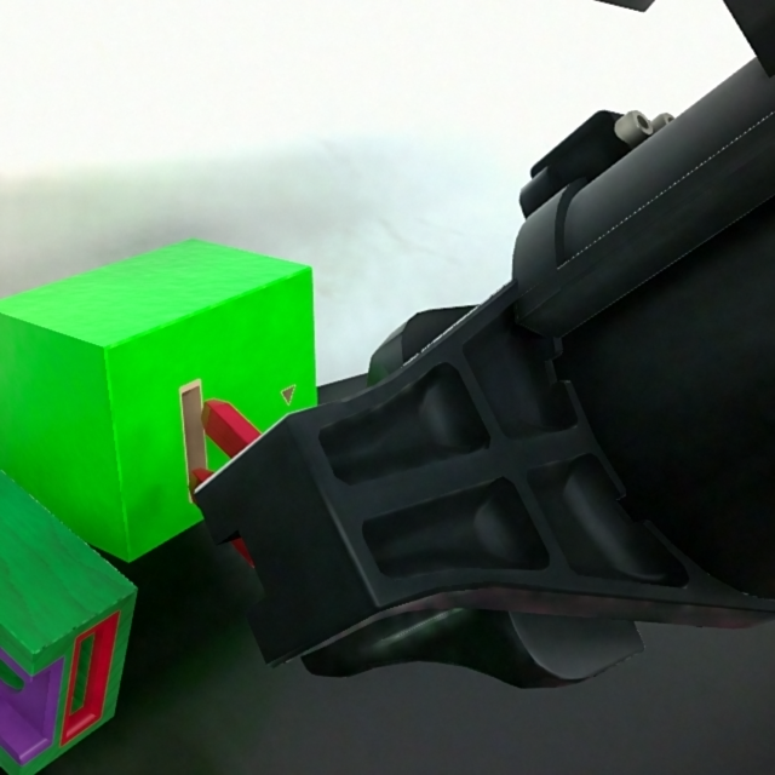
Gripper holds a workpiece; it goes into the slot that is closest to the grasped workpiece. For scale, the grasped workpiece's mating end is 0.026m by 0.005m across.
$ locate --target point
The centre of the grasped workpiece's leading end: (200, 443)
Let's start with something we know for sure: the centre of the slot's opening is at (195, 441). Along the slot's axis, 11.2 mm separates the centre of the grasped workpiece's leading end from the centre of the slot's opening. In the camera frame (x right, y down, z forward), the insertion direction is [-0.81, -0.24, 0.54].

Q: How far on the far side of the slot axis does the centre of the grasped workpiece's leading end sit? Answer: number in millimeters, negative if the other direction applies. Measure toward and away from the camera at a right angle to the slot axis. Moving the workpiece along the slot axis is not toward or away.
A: -11.0
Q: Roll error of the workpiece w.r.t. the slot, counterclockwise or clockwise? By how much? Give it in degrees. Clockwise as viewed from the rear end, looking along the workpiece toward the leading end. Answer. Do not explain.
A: clockwise, 3 deg
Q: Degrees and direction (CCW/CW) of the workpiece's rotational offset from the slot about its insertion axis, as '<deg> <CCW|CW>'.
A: 3 CW
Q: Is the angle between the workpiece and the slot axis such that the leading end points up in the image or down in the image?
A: up
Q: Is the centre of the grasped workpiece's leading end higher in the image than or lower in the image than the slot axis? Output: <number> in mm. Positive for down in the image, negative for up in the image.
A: -0.1
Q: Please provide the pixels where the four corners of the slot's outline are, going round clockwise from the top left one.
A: (181, 393), (199, 384), (208, 487), (190, 497)
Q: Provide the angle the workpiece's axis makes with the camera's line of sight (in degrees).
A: 52 deg
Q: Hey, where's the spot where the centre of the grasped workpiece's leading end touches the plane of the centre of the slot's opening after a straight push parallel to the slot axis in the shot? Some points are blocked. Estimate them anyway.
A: (164, 429)
